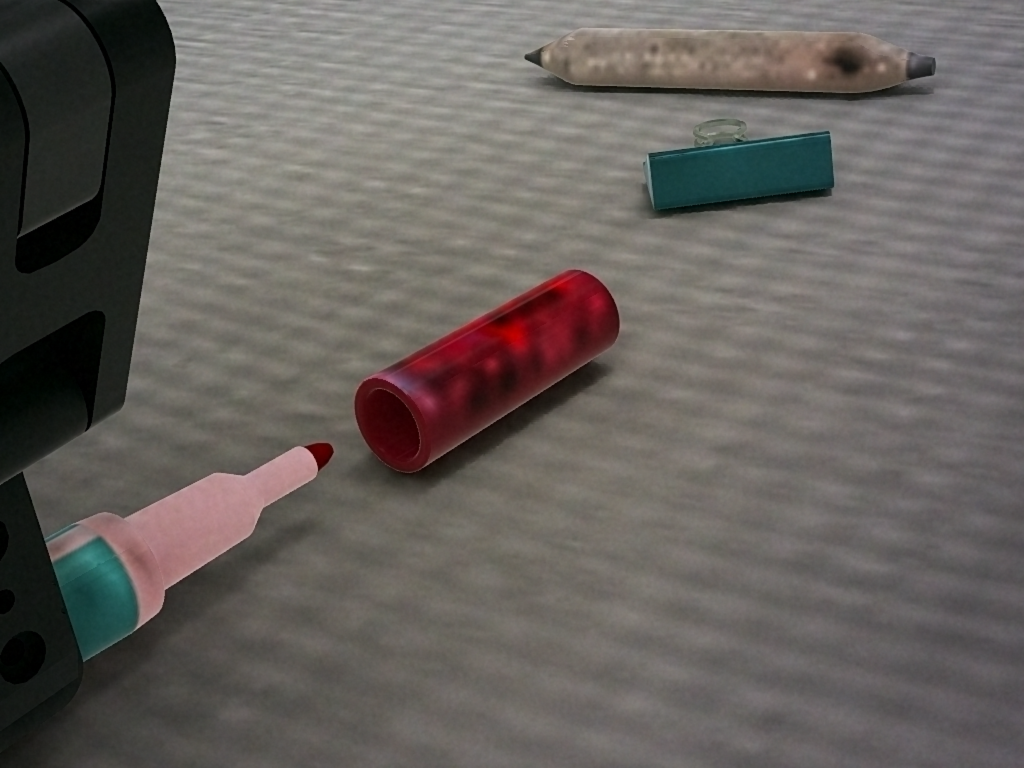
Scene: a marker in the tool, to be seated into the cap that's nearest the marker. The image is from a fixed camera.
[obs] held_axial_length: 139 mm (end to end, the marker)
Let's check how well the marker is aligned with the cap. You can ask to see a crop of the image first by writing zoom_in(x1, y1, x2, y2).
zoom_in(140, 210, 500, 570)
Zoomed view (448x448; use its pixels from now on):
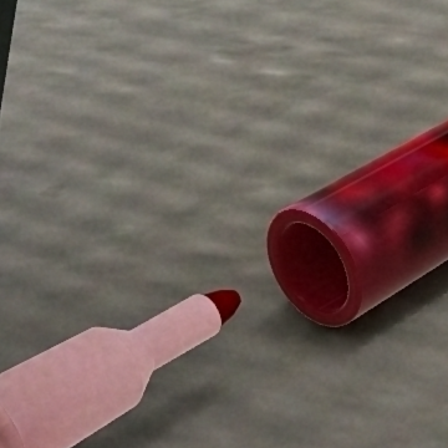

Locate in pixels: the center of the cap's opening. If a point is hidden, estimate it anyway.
(310, 268)

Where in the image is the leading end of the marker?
(235, 297)

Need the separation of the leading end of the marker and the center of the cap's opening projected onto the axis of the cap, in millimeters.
12

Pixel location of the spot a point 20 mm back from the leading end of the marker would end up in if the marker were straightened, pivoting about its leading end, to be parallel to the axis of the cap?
(106, 372)

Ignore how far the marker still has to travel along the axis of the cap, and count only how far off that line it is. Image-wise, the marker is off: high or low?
High

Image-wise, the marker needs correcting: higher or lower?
Lower
